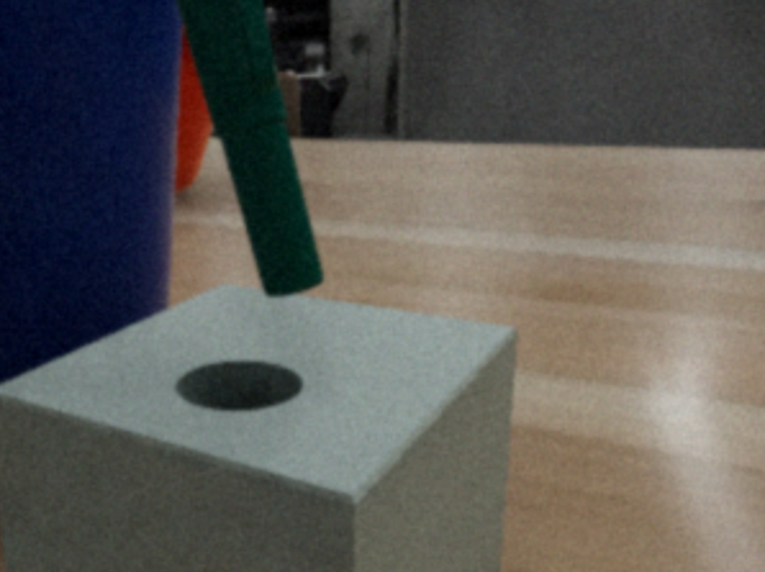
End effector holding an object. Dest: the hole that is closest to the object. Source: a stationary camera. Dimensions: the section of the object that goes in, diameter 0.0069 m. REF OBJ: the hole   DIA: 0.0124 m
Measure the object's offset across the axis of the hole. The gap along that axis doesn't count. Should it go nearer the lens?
Yes

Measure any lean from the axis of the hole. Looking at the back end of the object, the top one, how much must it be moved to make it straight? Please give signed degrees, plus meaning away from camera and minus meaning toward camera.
-9°

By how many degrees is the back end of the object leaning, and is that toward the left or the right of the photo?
14°, toward the left.

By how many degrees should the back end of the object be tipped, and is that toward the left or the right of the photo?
14°, toward the right.

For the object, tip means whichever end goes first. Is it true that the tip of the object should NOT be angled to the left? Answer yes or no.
no

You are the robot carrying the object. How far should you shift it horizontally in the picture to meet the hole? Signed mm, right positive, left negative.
-6 mm
